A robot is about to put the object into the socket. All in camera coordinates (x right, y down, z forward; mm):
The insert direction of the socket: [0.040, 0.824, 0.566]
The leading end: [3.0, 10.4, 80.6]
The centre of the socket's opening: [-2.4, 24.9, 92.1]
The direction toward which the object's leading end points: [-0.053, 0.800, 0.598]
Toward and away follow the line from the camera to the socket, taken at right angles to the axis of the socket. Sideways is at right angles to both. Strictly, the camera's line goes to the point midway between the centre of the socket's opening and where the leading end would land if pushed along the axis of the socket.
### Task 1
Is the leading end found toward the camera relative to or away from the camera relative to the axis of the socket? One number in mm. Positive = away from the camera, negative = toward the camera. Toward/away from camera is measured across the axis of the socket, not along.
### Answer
-1.4
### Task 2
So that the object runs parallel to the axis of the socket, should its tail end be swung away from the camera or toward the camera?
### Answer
Away
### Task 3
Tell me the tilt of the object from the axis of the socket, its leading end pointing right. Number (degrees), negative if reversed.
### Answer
-5
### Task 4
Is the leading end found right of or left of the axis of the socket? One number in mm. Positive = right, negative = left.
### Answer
6.1
